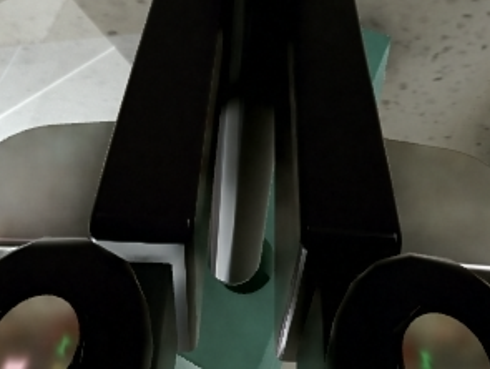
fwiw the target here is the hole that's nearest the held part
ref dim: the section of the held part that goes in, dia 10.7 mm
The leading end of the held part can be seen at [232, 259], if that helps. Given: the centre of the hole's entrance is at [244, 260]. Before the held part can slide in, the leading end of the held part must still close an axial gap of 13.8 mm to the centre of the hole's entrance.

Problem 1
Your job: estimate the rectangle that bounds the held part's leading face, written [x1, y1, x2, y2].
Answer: [206, 232, 259, 287]

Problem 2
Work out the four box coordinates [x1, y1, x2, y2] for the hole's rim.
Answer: [214, 230, 275, 293]

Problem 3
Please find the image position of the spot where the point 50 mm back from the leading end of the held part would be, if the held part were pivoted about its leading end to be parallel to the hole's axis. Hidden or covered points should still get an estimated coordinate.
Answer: [219, 85]

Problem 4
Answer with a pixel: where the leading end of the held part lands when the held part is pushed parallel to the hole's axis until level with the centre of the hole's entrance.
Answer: [235, 291]

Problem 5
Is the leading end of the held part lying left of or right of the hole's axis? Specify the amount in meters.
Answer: left, 0.0024 m

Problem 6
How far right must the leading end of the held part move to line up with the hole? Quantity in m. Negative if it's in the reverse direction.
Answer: 0.0024

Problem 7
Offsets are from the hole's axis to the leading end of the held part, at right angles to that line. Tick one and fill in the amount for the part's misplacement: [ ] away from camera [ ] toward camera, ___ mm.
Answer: Toward camera, 5.9 mm

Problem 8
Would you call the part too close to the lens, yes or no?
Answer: Yes

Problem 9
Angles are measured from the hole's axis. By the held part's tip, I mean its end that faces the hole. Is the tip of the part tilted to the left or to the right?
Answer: The tip is tilted to the left.

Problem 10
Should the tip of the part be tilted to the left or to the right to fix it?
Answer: The tip should be tilted to the right.

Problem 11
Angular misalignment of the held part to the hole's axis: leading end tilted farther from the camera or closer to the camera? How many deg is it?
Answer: farther, 1°
